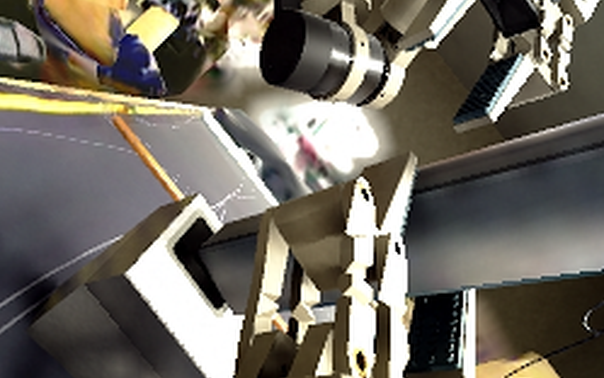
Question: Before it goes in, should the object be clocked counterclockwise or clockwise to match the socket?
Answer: counterclockwise

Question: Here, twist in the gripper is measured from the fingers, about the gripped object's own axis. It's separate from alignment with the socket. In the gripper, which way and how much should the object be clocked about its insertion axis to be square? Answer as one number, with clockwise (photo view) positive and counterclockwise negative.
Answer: -7.3°

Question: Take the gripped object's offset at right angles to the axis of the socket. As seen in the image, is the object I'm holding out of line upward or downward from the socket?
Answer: downward

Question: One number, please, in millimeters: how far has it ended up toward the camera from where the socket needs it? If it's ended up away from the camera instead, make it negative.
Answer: -5.9 mm

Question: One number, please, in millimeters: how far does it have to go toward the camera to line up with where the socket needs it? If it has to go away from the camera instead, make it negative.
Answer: +5.9 mm

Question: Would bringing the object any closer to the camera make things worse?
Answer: No
